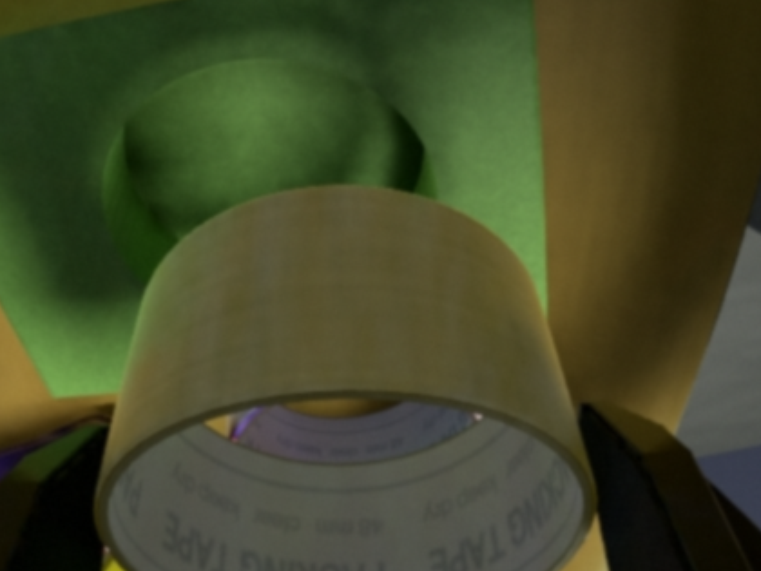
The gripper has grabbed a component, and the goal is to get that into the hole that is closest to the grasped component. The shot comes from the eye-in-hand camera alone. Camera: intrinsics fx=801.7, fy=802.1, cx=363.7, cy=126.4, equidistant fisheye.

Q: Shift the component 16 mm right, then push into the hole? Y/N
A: No. That move goes the wrong way. Shift the component 16 mm left. Then push it straight in.
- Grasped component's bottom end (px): [341, 351]
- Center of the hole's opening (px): [268, 213]
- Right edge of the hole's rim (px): [437, 214]
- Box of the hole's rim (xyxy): [103, 58, 436, 334]
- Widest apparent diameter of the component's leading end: 403 px
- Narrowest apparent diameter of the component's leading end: 283 px
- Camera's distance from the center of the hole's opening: 19.4 cm
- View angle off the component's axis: 46 deg
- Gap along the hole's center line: 45 mm
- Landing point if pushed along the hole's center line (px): [334, 215]
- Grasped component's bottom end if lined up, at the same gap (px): [260, 349]
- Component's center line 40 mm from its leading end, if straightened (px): [350, 523]
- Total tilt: 1 deg
